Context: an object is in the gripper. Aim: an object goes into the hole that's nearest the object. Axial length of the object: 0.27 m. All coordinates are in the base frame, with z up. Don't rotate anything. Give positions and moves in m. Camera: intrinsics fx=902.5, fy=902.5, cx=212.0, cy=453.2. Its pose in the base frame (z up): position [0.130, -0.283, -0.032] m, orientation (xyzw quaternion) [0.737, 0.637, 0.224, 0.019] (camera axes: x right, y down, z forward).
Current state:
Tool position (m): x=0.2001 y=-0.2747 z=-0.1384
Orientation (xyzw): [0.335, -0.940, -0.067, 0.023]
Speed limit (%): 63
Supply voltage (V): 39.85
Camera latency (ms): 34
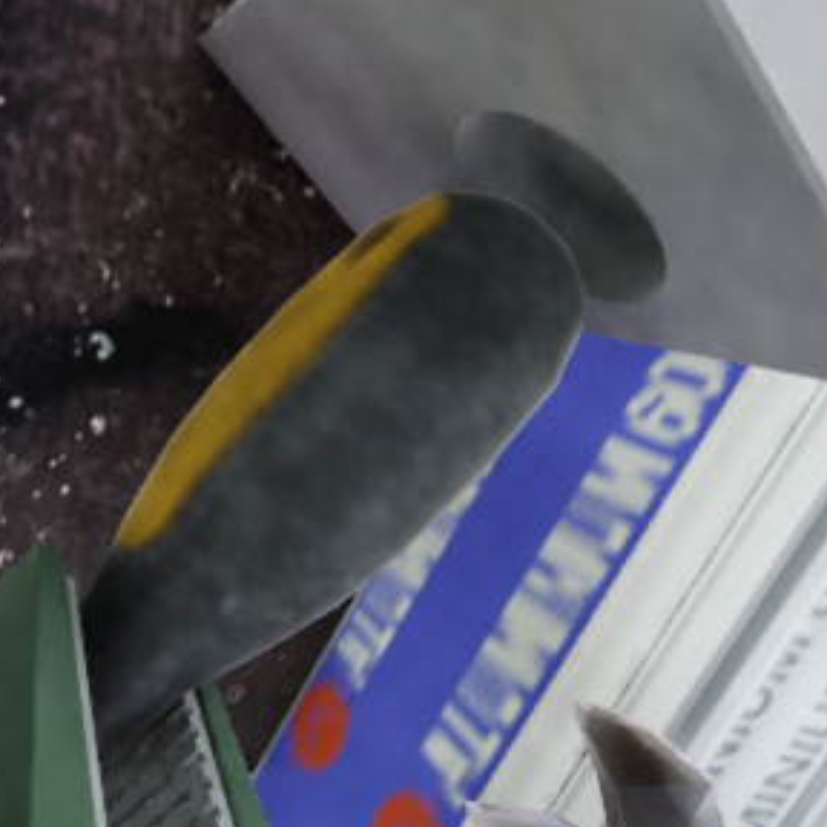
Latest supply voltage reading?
39.85 V
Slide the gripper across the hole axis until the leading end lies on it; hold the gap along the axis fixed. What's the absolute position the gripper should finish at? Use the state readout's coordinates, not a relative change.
x=0.1979 y=-0.2763 z=-0.1337
